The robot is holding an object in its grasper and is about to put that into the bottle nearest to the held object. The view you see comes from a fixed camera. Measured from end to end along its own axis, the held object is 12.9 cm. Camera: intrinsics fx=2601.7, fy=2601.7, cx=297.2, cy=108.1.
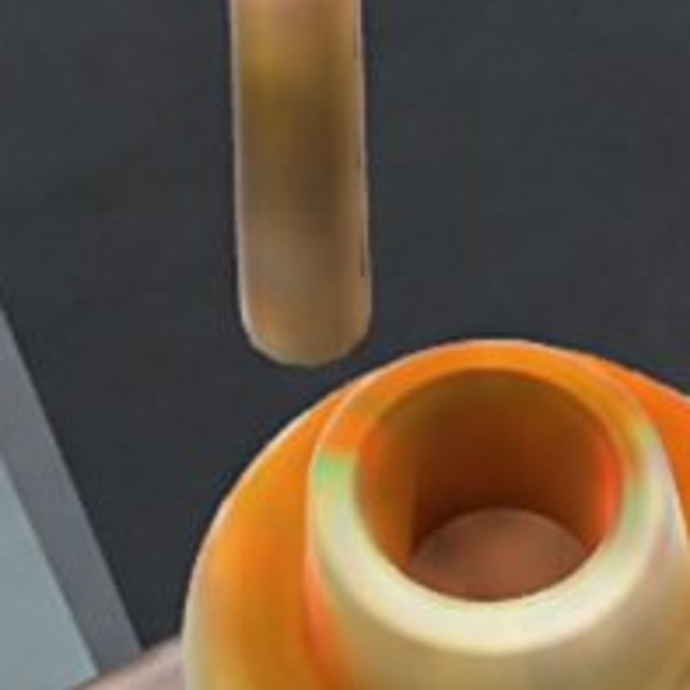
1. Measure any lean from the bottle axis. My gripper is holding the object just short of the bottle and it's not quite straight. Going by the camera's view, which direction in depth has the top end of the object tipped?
Away from the camera

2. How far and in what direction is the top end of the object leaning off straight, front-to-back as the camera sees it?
5° away from the camera

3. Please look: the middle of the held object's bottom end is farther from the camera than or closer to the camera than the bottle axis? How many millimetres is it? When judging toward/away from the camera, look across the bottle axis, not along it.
Farther, 4.5 mm

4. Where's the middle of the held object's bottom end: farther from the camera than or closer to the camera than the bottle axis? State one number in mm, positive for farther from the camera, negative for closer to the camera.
4.5

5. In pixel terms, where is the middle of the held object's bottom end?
[309, 323]

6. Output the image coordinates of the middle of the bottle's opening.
[486, 484]

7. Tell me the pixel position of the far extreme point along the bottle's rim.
[464, 373]

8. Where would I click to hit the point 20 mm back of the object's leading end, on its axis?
[258, 80]

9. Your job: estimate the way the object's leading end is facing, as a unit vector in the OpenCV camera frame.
[0.12, 0.64, 0.76]

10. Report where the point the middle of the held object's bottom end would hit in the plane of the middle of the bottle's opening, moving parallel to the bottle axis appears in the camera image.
[336, 440]

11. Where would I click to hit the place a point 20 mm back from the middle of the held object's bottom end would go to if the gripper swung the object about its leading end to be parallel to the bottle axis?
[259, 106]
